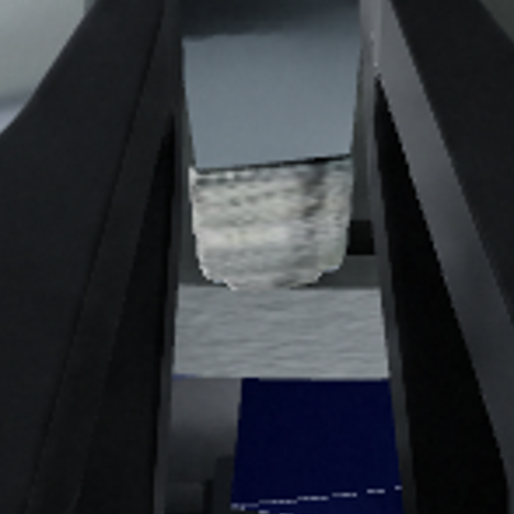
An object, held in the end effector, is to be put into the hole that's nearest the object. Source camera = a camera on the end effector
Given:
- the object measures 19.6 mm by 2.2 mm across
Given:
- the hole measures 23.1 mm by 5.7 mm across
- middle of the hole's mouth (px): (353, 237)
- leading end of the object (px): (273, 283)
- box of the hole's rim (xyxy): [272, 218, 433, 255]
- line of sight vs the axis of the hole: 20°
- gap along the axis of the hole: 0.4 mm
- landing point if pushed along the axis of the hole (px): (273, 283)
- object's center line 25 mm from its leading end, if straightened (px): (274, 222)
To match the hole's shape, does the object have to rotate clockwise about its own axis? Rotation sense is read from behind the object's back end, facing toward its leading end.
yes
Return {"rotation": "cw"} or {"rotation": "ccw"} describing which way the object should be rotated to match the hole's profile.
{"rotation": "cw"}
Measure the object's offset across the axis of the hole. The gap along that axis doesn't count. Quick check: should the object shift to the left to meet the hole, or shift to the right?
It should shift to the right.
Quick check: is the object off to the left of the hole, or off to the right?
It's off to the left.
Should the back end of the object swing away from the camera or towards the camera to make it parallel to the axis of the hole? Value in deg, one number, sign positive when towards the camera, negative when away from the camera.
1
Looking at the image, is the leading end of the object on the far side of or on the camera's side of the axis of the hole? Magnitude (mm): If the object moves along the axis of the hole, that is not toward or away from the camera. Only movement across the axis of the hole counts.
8.2 mm to the camera's side
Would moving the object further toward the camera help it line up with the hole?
No
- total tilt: 1°
